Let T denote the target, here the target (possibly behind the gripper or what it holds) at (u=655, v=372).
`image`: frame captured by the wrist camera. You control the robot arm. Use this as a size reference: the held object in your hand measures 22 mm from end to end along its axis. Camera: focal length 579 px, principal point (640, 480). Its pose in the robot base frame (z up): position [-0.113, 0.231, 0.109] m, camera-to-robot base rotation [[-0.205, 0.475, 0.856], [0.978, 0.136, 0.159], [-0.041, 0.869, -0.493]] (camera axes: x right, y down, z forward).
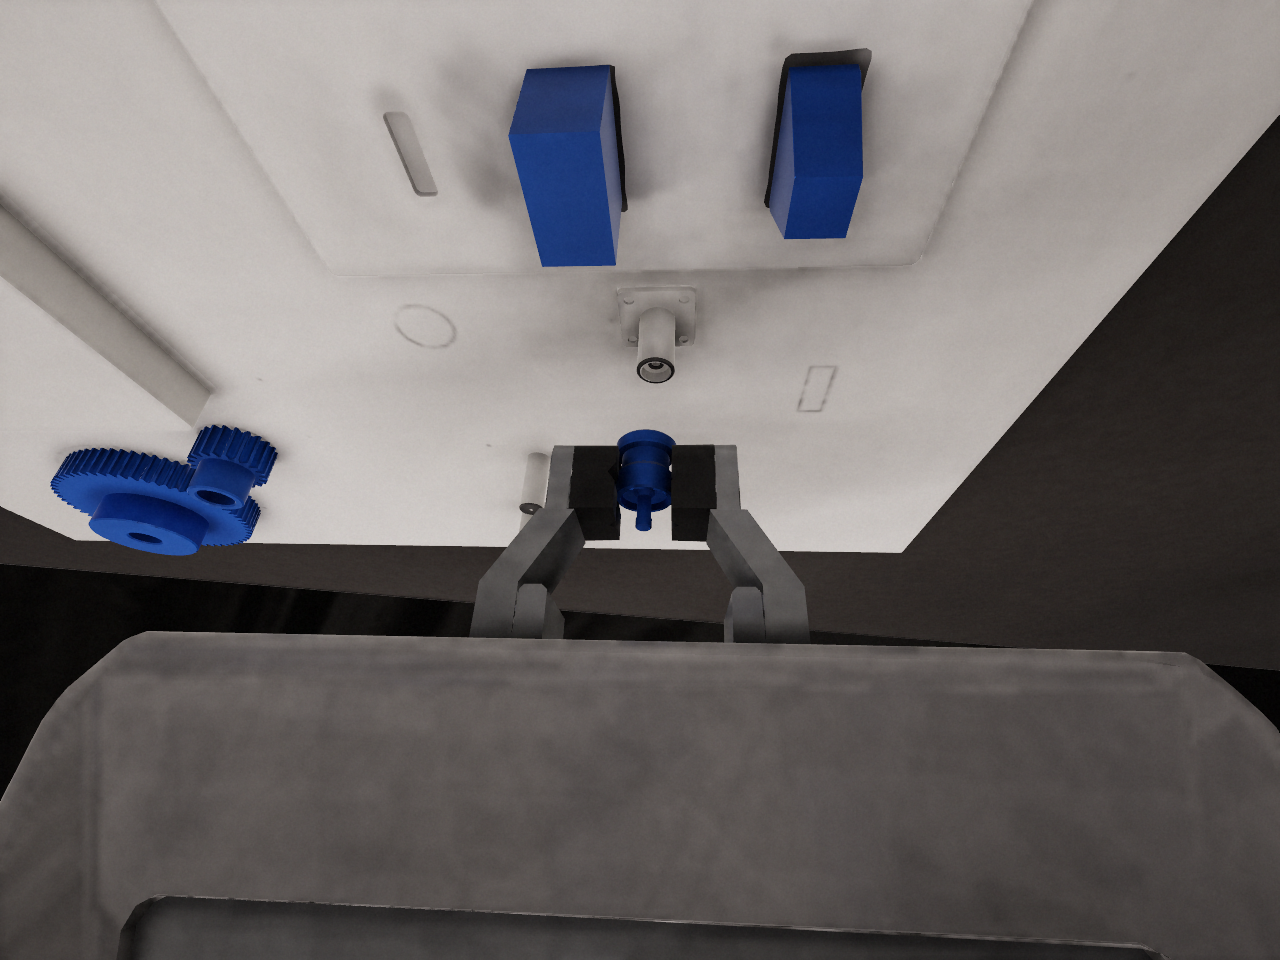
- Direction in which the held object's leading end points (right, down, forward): [0.03, -0.87, 0.50]
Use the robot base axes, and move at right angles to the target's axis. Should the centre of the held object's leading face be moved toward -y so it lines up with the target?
Yes
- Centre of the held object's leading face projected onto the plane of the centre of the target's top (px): (647, 423)
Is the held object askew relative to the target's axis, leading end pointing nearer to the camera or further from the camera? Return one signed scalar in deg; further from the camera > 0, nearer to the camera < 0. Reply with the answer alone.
0
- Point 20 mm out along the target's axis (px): (652, 448)
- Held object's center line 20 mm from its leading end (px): (644, 519)
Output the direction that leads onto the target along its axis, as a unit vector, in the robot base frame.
[0.00, 0.00, -1.00]
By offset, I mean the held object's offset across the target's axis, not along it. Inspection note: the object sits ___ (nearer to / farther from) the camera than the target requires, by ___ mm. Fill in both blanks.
Farther from, 19.5 mm
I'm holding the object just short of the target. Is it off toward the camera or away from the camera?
It's off away from the camera.
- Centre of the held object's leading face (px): (646, 445)
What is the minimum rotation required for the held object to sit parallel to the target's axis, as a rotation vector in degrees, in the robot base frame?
[0, 0, 0]
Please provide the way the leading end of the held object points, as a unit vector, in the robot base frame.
[0.01, -0.01, -1.00]
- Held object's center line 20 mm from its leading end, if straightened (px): (643, 519)
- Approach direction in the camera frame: [0.04, -0.87, 0.49]
